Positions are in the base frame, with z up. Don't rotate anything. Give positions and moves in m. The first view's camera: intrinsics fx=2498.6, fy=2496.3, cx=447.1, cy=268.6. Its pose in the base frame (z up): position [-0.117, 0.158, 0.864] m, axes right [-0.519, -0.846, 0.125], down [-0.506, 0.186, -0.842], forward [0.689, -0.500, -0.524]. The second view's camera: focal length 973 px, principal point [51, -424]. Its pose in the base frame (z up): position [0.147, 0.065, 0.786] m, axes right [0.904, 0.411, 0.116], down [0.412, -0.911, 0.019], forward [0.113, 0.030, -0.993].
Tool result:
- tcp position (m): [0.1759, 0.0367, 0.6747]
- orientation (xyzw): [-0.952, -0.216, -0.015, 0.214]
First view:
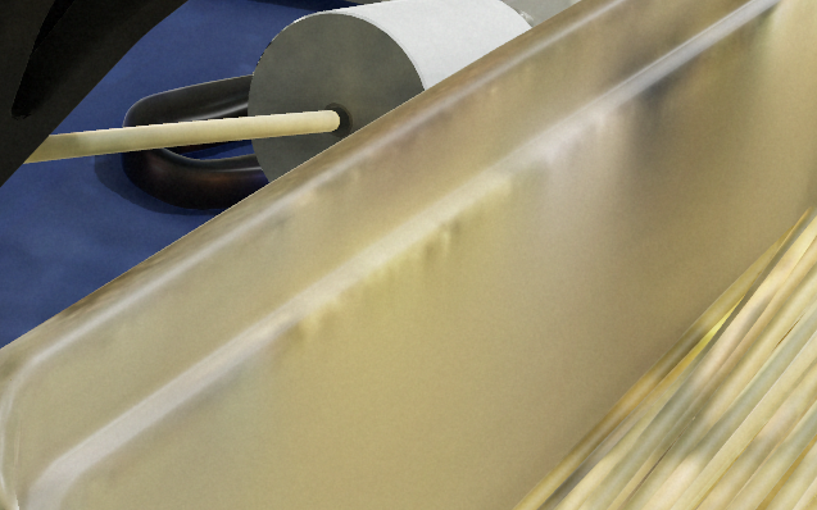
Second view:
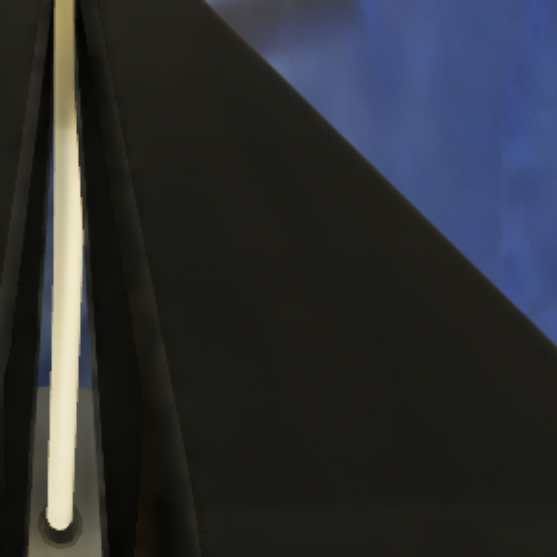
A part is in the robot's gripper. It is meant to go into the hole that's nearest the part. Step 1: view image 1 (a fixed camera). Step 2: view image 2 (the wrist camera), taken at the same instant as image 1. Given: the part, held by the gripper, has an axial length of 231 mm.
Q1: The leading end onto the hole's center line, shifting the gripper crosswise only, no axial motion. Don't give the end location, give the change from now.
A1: [0.0001, 0.0001, -0.0003]
